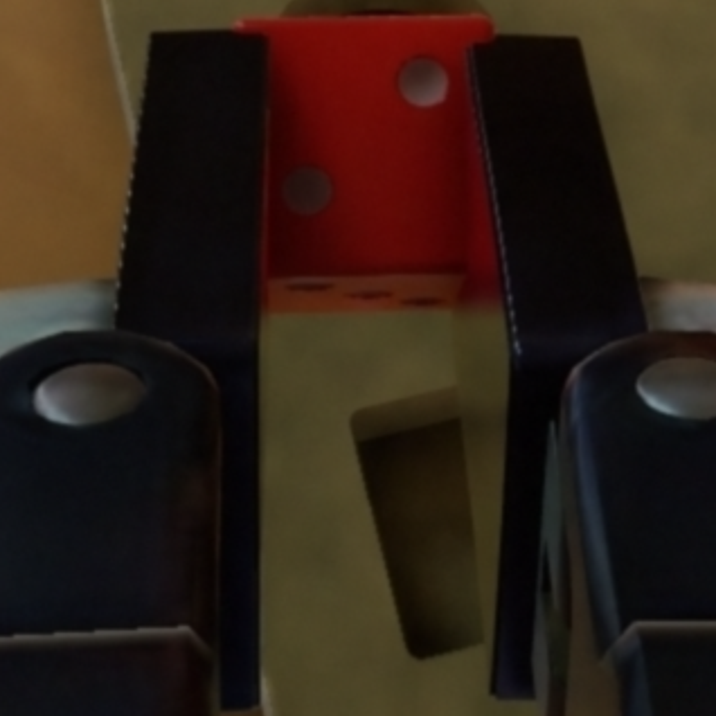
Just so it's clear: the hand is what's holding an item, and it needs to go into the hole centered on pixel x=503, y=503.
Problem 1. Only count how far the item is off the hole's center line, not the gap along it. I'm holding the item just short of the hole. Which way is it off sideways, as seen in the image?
Left.

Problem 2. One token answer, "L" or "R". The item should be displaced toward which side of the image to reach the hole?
R

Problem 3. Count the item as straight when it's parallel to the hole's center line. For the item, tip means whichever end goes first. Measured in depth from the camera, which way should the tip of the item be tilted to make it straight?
Toward the camera

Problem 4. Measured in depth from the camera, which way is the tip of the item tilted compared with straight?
Away from the camera

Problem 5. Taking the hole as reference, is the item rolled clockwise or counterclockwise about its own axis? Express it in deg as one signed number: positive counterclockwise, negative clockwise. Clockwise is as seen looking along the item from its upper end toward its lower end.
-13

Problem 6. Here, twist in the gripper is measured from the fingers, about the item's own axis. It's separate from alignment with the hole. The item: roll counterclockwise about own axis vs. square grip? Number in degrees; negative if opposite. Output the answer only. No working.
+1

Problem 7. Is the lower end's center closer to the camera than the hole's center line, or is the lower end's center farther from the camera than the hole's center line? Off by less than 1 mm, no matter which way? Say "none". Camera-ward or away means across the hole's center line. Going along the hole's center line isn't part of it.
Farther

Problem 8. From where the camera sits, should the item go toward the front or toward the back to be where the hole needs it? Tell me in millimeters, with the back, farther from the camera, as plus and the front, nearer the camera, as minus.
-10.3 mm
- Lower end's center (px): [363, 193]
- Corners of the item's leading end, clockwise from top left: [239, 76], [481, 72], [488, 310], [241, 316]
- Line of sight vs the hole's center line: 15°

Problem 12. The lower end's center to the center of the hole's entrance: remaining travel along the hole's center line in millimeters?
Hard to tell when looking along the axis: roughly 19 to 39 mm. A look from the side would help.
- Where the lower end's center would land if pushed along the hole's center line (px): [353, 342]
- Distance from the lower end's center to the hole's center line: 16.5 mm
